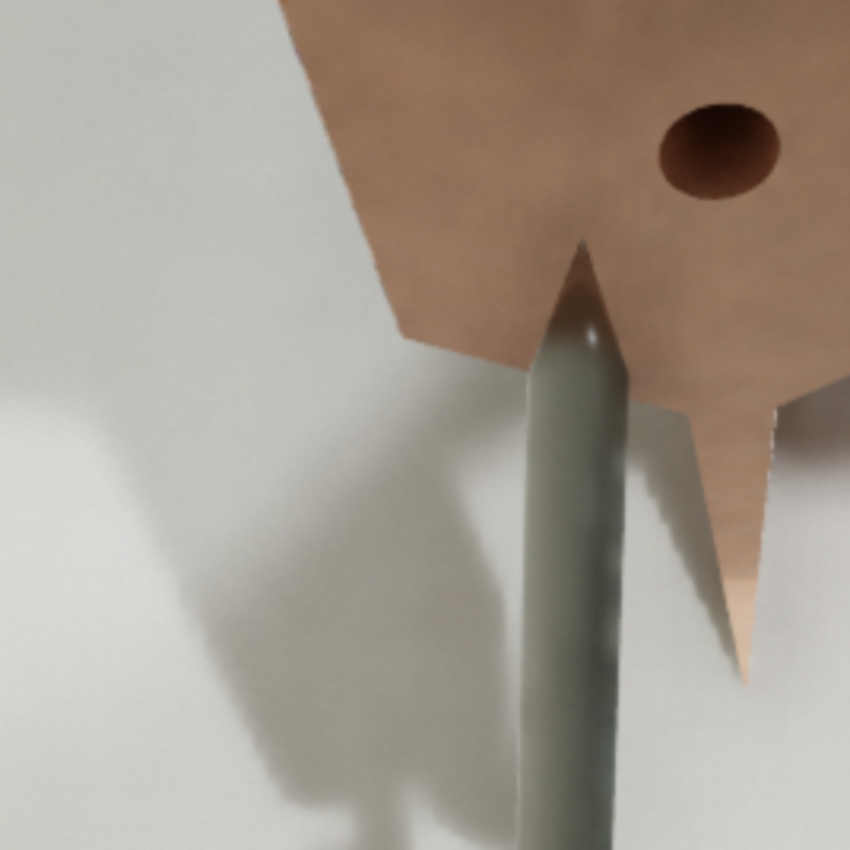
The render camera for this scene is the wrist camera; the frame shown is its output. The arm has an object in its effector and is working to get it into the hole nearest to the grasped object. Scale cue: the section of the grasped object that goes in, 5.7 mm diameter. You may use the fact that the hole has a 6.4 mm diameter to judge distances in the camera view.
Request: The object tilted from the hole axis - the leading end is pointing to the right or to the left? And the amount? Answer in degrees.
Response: right, 1 deg
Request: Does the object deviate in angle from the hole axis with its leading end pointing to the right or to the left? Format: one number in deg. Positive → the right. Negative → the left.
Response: 1
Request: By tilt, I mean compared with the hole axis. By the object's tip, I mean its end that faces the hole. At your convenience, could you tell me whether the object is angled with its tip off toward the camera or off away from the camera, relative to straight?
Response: Toward
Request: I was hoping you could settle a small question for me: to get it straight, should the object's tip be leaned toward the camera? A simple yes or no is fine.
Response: No
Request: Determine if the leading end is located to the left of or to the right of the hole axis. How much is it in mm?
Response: left, 7.1 mm
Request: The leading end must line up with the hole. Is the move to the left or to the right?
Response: right
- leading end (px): [582, 234]
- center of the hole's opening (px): [718, 153]
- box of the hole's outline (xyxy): [658, 103, 780, 199]
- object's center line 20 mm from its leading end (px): [568, 637]
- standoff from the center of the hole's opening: 4.3 mm
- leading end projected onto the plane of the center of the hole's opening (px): [585, 152]
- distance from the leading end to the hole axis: 7.1 mm
